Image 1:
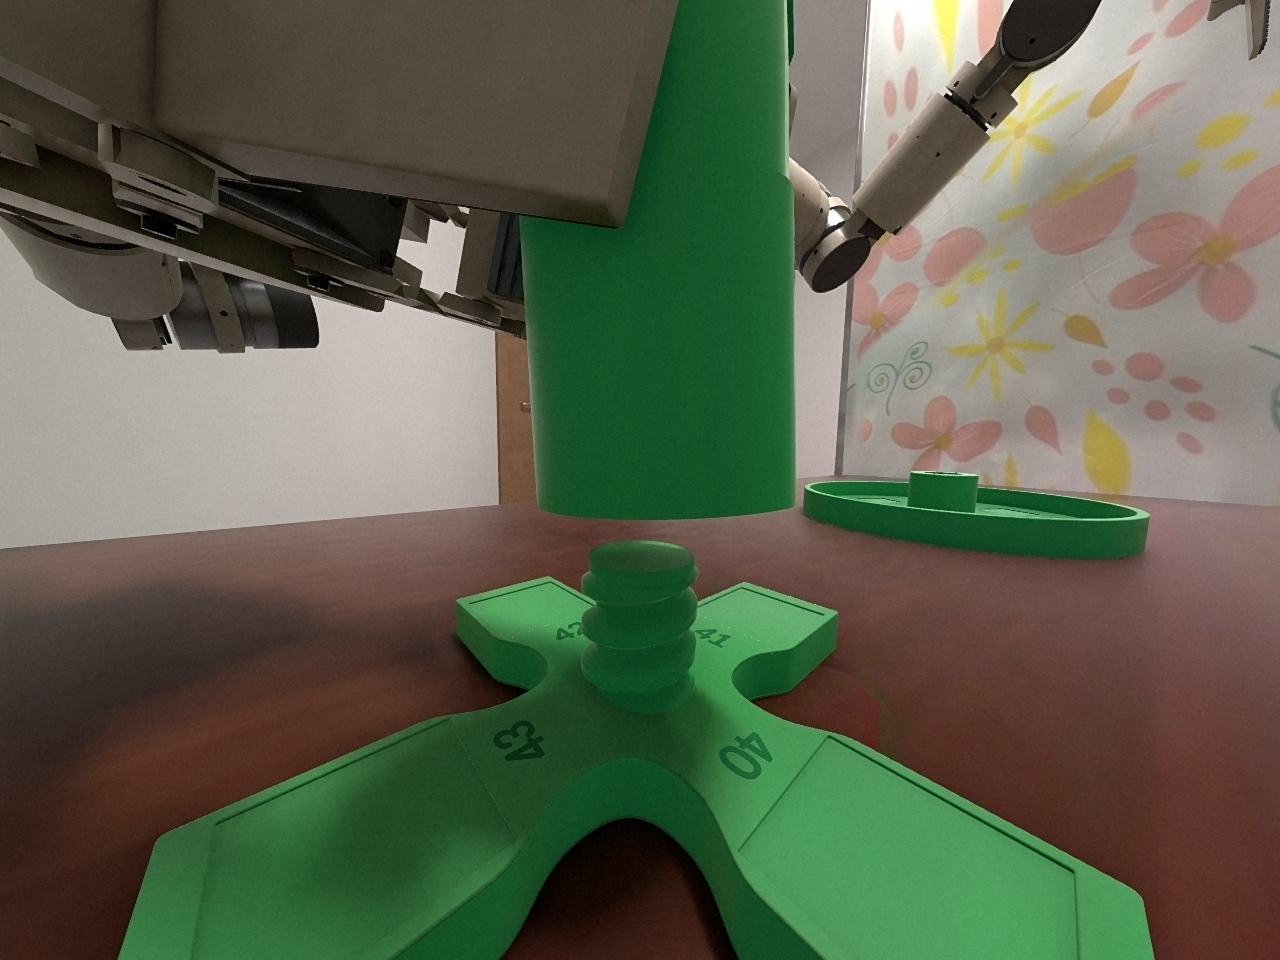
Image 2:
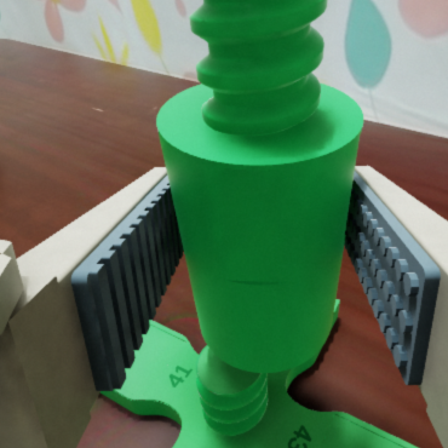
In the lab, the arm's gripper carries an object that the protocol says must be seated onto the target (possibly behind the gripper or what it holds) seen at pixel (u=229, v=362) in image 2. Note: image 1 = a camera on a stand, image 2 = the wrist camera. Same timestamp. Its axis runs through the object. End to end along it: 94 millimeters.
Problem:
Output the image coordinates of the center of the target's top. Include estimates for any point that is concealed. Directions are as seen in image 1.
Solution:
(641, 553)
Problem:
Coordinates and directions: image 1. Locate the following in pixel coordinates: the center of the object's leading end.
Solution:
(670, 495)
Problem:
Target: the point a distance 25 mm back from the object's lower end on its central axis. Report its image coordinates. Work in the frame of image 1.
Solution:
(665, 337)
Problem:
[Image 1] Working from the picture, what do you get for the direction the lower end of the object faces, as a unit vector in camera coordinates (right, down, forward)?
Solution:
[0.04, 1.00, 0.08]
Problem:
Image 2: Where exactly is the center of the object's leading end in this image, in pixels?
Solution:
(266, 311)
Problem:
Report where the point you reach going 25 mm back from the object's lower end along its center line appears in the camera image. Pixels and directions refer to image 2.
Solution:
(264, 256)
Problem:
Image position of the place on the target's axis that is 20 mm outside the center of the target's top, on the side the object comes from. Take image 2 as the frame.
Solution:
(224, 322)
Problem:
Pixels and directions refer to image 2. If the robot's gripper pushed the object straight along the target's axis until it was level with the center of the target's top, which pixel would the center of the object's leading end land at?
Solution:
(266, 339)
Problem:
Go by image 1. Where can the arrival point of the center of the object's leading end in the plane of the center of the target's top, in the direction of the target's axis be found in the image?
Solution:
(668, 579)
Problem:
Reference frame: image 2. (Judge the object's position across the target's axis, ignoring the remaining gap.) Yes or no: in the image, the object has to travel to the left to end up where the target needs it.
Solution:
Yes
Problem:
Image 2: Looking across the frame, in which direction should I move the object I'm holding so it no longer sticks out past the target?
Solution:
To the left.
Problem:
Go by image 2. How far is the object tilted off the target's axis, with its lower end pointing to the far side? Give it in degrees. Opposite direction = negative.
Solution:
3
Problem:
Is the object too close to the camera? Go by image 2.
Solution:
No.
